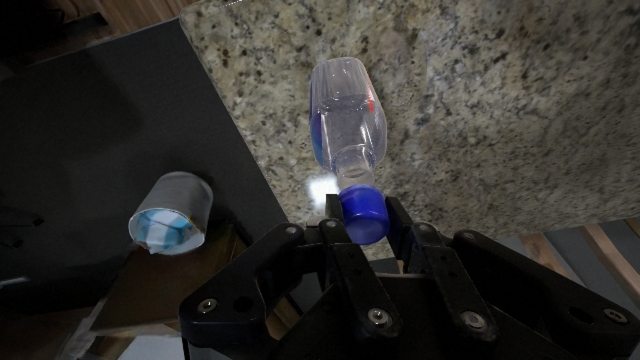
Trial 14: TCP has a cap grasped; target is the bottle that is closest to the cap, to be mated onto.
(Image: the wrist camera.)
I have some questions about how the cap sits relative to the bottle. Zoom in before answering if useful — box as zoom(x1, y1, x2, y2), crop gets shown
zoom(300, 130, 420, 250)
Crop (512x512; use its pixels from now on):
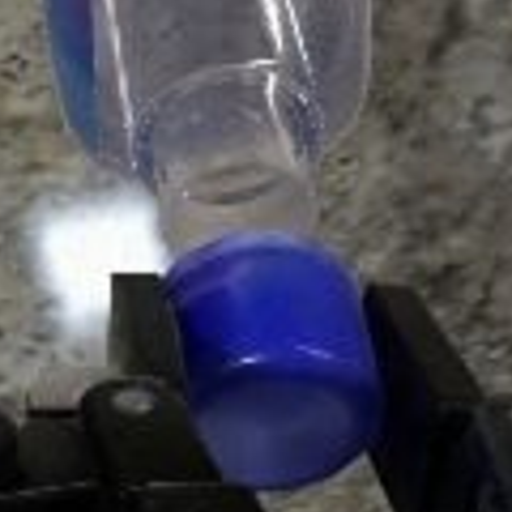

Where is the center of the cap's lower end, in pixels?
[253, 308]

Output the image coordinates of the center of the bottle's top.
[240, 220]

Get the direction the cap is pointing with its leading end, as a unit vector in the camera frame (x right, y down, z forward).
[0.00, -0.64, 0.77]

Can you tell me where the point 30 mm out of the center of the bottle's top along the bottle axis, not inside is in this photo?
[265, 363]

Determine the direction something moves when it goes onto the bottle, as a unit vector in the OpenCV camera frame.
[-0.01, -0.65, 0.76]

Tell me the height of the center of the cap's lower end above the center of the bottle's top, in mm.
17.0 mm

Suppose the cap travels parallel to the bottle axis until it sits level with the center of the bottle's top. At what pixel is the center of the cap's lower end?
[239, 232]

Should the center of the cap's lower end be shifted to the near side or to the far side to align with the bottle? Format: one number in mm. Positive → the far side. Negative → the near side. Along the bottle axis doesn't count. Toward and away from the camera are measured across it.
-2.4
